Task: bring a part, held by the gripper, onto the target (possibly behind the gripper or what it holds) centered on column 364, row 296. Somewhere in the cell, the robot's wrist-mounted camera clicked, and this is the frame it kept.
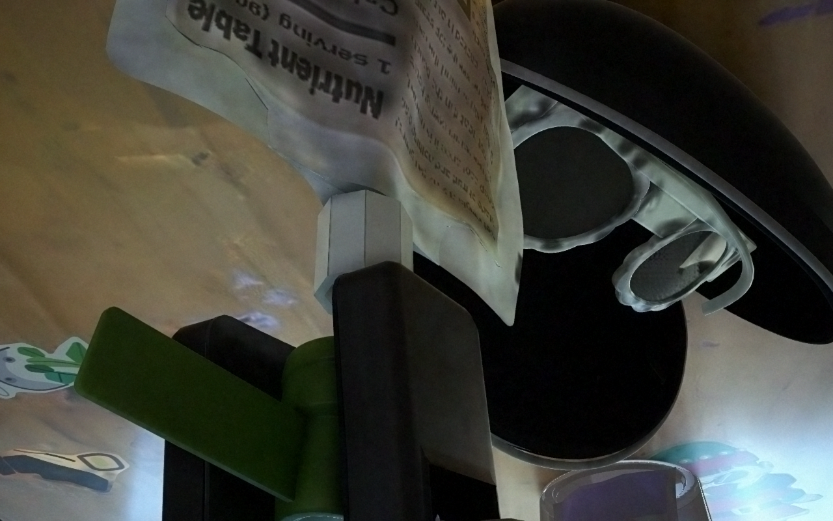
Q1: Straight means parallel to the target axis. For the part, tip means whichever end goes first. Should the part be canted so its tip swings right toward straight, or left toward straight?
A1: Left

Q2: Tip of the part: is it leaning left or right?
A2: Right.

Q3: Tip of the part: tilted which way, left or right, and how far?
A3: 8.7° to the right

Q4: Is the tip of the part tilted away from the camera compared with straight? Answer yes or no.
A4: yes

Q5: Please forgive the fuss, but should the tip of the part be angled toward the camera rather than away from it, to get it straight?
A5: Yes

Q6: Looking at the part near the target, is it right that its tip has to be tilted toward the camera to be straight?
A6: Yes

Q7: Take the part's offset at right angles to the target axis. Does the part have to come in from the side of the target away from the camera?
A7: Yes

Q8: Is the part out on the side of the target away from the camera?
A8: Yes

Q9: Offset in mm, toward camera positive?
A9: -0.7 mm
